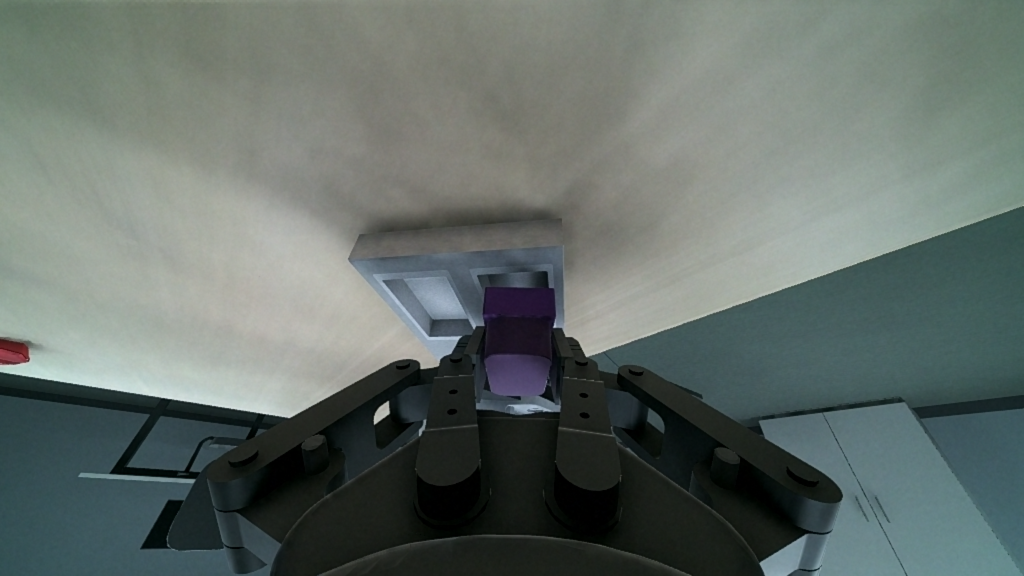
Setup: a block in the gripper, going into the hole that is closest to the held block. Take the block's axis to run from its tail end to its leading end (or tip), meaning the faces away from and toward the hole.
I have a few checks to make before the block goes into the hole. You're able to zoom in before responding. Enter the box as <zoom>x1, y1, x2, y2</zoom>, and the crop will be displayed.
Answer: <zoom>400, 240, 570, 410</zoom>
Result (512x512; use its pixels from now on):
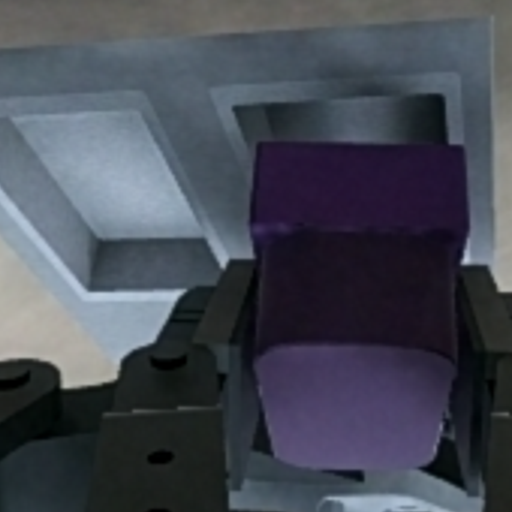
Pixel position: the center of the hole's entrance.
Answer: [361, 206]
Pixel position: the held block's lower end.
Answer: [357, 241]
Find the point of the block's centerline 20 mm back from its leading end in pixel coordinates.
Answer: [355, 347]
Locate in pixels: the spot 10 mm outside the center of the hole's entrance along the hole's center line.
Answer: [359, 254]
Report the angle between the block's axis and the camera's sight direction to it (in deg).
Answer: 61.3
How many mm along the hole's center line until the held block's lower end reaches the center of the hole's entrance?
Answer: 8.1 mm
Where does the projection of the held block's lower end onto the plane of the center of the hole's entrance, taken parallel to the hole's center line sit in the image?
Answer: [359, 202]
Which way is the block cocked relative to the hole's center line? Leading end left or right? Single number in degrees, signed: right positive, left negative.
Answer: -1.0
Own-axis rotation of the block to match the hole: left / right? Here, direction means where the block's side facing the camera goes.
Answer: Left
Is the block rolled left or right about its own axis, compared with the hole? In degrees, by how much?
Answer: 8.1° right
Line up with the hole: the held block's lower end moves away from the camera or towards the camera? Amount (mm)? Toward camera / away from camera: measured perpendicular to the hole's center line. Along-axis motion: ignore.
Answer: 1.5 mm away
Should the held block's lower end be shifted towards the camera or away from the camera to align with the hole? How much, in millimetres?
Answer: 1.5 mm away
